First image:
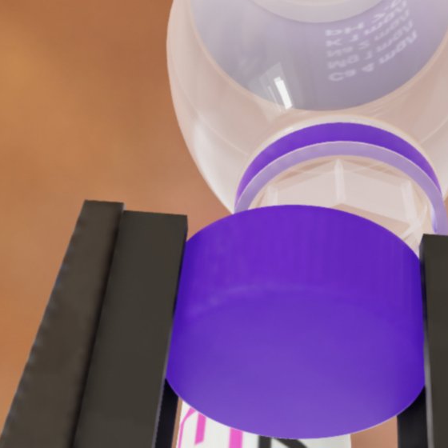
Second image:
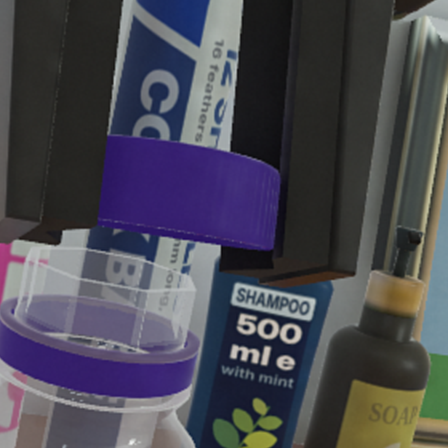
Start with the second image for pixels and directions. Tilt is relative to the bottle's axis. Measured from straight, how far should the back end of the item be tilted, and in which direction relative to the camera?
10°, toward the camera
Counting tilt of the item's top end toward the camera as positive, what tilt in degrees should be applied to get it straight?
10°
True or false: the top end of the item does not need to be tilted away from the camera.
True
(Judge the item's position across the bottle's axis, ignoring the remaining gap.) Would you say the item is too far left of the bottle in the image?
No
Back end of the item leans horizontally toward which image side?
Left
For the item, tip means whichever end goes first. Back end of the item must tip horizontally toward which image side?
Right
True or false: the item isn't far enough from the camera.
True
